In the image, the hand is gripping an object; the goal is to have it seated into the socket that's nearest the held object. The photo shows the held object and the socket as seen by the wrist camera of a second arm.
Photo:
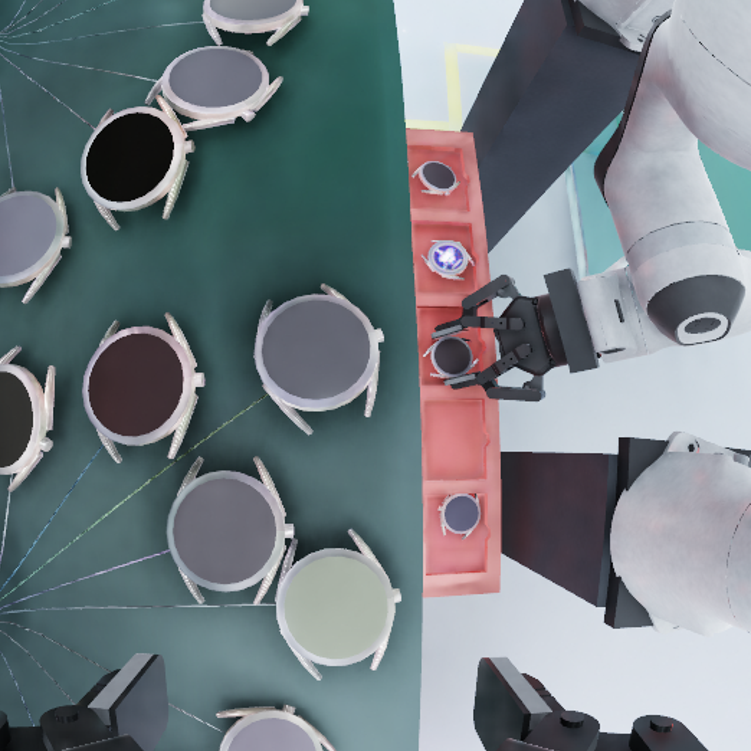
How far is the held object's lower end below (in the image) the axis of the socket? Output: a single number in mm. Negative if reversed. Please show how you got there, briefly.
Leading end at (450, 358), socket at (450, 345)
Gap along the axis ≈ 3.1 mm
Pushed straight in, it lands at (449, 358)
Its miss has a component of 13.5 px toward the bottom of the picture
Scale that way ≈ 0.87 px/mm
Offset = 13.5 / 0.87 = 15.5 mm
Answer: 15.5
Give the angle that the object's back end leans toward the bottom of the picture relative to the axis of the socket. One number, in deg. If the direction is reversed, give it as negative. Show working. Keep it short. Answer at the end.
Leading end at (450, 358)
10 mm back along its center line: (452, 356)
If it were straight, that would be at (452, 356)
The difference has a component of 0.3 px toward the top of the picture
At about 0.89 px/mm, that's 0.3 / 0.89 = 0.3 mm
Its back end leans asin(0.3 / 10) = 2° that way, so its leading end points toward the bottom of the picture
Answer: -2
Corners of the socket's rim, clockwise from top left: (412, 305), (482, 307), (487, 385), (416, 385)
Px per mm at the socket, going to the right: 0.9
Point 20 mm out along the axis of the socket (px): (455, 341)
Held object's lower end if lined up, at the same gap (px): (451, 344)
